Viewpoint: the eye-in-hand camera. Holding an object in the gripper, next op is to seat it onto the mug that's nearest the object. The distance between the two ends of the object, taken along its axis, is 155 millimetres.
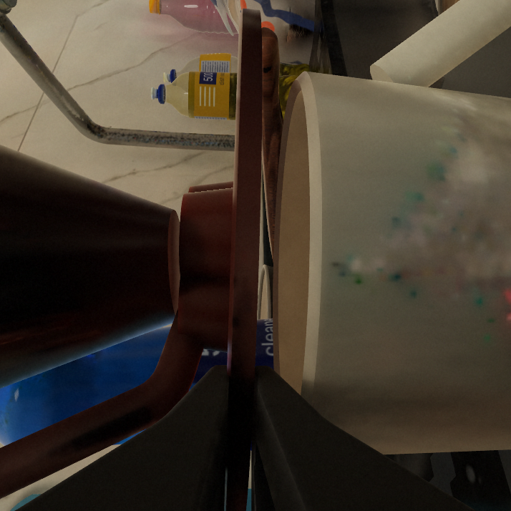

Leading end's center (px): (248, 262)
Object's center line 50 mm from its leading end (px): (67, 257)
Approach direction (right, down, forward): [1.00, 0.03, 0.07]
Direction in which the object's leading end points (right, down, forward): [1.00, 0.03, 0.07]
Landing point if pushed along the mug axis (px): (277, 263)

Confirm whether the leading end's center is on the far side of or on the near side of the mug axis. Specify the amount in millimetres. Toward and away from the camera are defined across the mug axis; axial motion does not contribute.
Can't tell exactly from this view: probably between 21 mm to the far side and 32 mm to the far side. A closer look or another angle would help.

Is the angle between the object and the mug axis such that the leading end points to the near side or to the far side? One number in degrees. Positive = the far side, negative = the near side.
0
